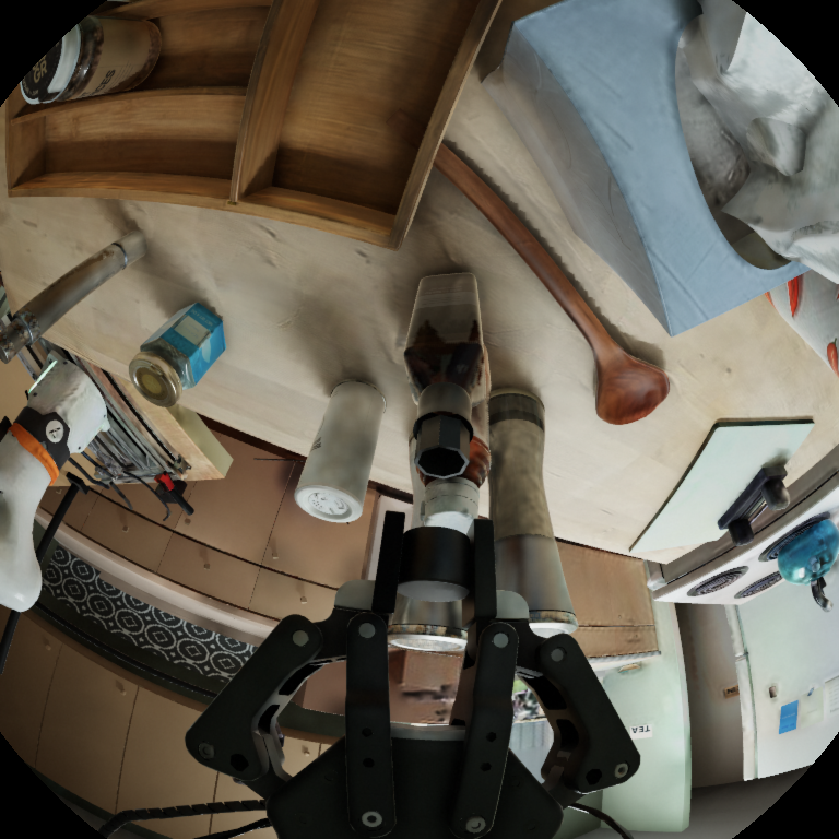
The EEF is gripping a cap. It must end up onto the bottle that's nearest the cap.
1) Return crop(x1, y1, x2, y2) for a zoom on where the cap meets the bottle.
crop(300, 440, 530, 670)
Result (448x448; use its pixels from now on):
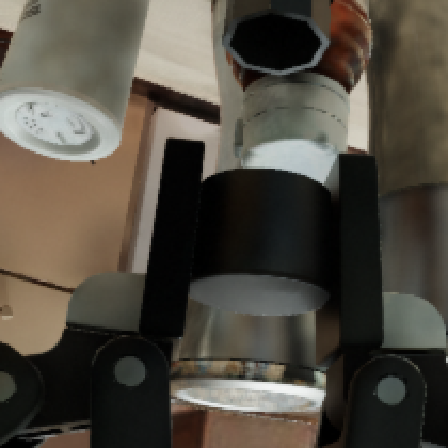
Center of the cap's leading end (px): [264, 197]
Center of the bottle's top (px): [274, 43]
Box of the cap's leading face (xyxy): [197, 167, 332, 224]
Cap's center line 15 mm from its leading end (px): [259, 270]
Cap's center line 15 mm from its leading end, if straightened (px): [258, 270]
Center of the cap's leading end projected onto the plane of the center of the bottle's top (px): [273, 78]
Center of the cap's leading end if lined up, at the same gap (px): [266, 169]

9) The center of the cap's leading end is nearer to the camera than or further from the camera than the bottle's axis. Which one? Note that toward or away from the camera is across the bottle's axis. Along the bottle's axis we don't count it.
Further

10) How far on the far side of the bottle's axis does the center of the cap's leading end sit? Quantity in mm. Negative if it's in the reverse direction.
12

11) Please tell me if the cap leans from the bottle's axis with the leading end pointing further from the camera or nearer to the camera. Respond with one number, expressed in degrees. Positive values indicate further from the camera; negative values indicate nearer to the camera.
-1
